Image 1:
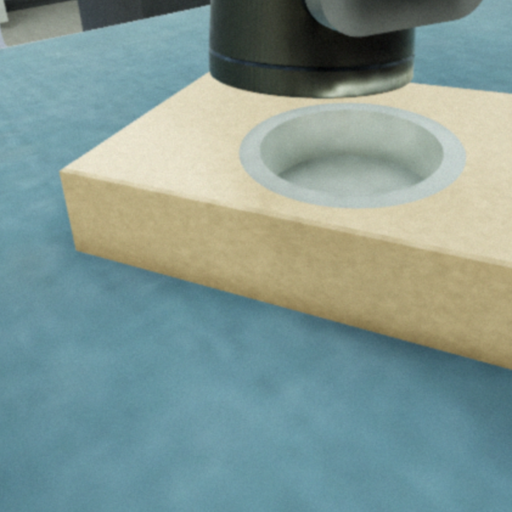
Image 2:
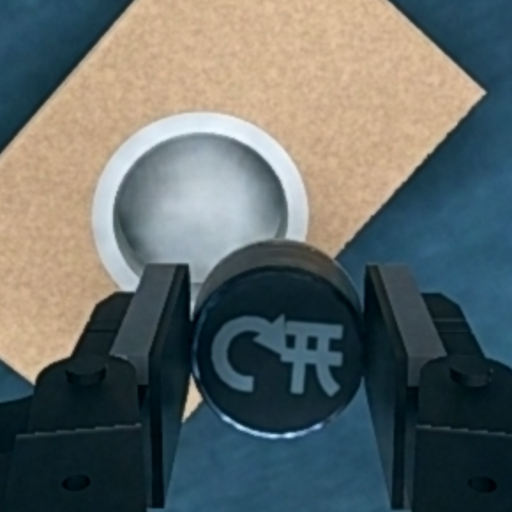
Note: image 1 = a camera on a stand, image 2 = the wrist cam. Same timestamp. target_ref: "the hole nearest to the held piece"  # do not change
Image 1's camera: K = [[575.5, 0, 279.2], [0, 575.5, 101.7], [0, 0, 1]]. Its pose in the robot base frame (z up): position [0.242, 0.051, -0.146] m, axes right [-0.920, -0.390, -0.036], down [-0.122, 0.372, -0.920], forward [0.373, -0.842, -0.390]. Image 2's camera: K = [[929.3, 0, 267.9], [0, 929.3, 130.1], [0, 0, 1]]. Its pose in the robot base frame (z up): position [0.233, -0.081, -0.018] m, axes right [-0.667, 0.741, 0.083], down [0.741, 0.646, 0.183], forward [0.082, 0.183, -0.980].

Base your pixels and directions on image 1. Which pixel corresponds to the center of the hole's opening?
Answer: [349, 146]
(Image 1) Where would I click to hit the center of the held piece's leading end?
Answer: [310, 72]
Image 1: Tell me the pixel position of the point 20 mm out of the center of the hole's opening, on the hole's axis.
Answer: [351, 47]
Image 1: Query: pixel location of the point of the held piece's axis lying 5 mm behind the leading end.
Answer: [311, 40]
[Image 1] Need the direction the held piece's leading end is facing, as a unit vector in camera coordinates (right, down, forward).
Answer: [-0.02, 0.96, 0.27]
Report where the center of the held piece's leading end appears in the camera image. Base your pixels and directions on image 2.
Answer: [278, 320]
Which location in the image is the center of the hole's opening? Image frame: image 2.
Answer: [201, 218]
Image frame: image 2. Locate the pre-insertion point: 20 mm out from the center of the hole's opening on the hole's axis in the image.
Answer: [202, 249]
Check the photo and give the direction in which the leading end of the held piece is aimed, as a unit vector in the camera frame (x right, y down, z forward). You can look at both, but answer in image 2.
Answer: [0.02, -0.09, 1.00]
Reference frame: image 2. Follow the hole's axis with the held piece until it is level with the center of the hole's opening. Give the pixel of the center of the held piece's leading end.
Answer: [268, 280]
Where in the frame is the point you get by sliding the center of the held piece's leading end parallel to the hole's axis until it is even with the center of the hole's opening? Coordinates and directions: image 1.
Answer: [312, 194]
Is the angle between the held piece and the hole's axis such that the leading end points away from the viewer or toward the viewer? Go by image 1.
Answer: toward
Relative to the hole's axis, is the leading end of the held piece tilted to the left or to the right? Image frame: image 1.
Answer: left
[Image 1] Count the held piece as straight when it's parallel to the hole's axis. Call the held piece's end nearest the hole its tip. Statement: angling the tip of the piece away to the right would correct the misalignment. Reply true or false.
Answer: true
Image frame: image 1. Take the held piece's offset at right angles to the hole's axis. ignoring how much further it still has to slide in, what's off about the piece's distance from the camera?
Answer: it's too close
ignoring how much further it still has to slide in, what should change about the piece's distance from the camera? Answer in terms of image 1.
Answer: make it farther
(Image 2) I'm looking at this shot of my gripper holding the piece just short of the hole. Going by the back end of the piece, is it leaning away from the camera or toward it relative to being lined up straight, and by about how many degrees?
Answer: Toward the camera, 6°
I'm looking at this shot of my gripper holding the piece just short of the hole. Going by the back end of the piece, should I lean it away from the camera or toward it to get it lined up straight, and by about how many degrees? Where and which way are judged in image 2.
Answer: Away from the camera, 6°
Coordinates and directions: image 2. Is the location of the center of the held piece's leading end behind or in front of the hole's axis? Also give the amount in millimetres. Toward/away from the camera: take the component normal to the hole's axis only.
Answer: 15.1 mm behind
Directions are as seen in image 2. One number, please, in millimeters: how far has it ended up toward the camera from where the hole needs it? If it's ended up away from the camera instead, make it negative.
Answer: -15.1 mm
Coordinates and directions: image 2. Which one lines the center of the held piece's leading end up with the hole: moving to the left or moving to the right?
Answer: left
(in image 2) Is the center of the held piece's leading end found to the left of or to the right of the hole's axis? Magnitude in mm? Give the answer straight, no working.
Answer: 11.5 mm right
